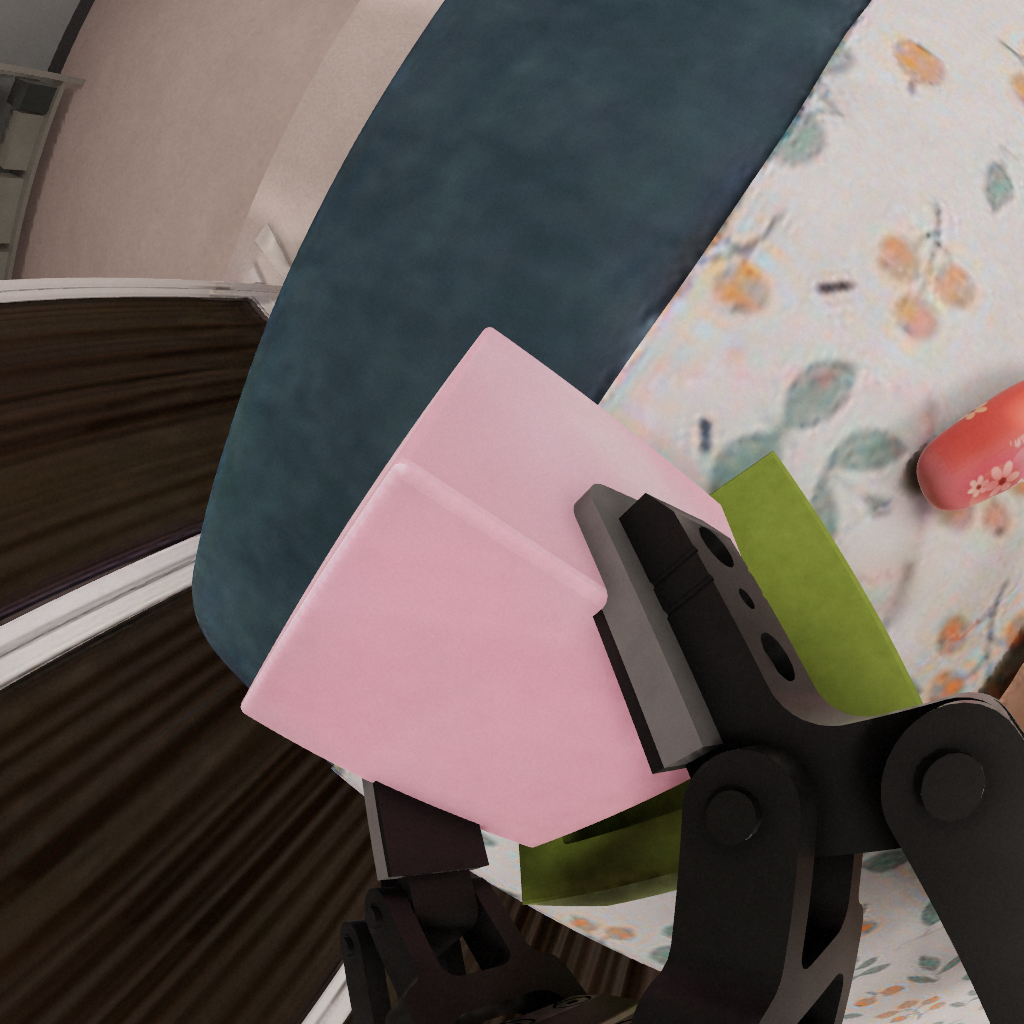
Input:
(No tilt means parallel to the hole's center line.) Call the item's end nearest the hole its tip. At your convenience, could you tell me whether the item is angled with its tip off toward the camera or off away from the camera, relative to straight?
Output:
Toward

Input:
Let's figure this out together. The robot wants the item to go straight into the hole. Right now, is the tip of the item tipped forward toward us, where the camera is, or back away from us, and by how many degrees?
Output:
Forward toward us, 17 degrees.

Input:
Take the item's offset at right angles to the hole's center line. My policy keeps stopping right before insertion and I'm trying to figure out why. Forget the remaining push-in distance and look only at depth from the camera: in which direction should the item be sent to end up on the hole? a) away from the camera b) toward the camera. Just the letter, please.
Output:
a
